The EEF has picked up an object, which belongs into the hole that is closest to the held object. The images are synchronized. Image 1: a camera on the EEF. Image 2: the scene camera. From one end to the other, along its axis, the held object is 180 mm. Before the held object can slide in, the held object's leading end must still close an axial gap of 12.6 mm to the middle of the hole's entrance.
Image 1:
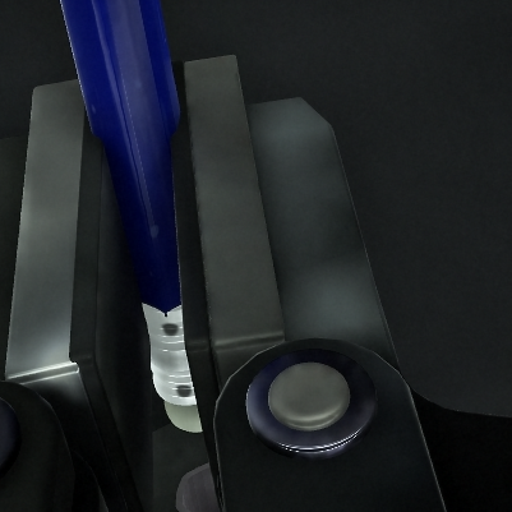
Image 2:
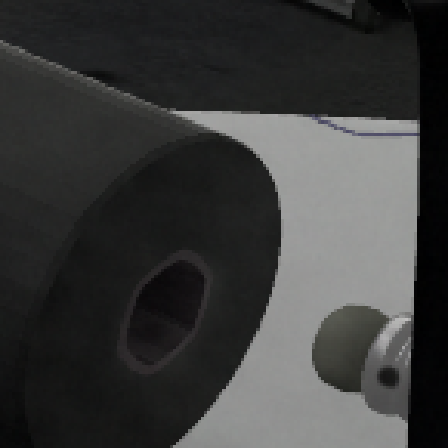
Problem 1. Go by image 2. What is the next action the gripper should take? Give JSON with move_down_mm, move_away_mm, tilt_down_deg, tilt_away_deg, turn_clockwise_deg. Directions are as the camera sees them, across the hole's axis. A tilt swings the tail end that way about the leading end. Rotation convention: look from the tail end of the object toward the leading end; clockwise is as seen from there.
{"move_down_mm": 2.9, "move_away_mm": 1.5, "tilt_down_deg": 4, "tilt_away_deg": 3, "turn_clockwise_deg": 0}
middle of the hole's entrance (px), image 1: (219, 490)
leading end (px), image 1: (200, 420)
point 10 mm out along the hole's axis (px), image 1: (205, 419)
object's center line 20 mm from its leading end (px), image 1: (166, 261)
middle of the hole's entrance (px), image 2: (166, 312)
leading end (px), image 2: (321, 336)
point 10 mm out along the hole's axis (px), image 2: (280, 364)
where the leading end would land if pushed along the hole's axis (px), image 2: (175, 271)
